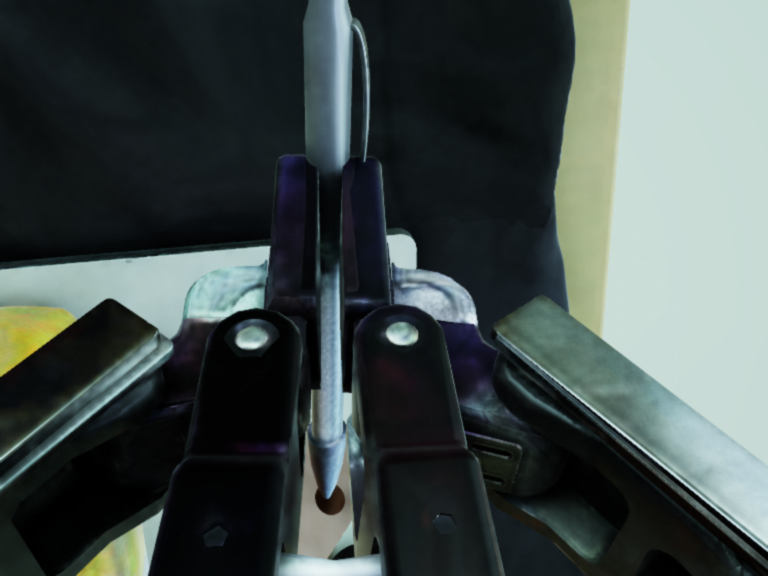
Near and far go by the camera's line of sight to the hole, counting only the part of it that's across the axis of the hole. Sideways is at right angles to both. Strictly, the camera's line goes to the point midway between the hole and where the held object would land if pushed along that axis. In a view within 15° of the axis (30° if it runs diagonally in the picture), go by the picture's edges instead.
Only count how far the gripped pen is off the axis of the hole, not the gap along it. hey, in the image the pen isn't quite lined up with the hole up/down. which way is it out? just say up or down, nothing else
up
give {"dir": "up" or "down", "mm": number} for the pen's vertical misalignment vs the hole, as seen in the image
{"dir": "up", "mm": 1.2}
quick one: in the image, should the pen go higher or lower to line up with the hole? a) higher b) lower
b
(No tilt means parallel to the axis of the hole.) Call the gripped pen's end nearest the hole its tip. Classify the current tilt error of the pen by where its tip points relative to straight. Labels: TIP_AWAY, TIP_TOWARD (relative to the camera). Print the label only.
TIP_AWAY
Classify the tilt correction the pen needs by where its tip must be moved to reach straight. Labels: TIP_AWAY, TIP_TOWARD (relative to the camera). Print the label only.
TIP_TOWARD
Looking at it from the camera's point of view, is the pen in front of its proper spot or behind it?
front
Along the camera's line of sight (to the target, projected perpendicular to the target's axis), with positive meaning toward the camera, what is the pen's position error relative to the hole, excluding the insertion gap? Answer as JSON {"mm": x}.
{"mm": 1.5}
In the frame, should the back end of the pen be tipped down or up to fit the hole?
down
